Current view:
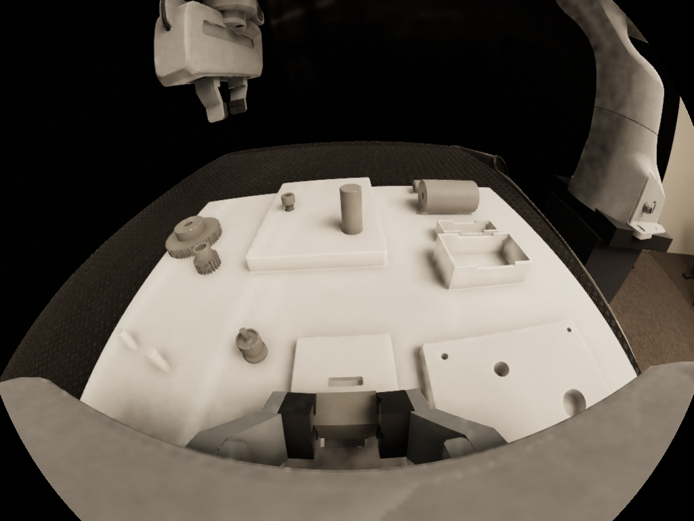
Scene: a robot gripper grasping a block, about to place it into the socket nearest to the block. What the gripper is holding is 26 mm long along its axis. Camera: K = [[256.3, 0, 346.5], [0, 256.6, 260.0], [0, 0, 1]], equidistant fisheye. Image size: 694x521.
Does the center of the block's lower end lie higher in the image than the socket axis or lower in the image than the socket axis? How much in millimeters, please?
Higher, 1.8 mm

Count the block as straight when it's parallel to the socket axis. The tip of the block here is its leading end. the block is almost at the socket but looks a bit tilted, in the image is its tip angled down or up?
its tip is angled down.

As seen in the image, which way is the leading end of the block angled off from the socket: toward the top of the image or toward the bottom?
bottom
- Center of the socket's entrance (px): (343, 436)
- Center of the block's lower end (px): (347, 430)
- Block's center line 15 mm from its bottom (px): (346, 419)
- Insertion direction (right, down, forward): [0.05, 0.78, 0.62]
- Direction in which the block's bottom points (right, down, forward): [0.02, 0.83, 0.56]
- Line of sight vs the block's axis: 18°

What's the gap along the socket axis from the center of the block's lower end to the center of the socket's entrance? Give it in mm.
Can't tell exactly when looking along the axis: about 0 to 11 mm. A look from the side would settle it.
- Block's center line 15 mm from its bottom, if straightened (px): (345, 421)
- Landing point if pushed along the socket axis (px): (348, 432)
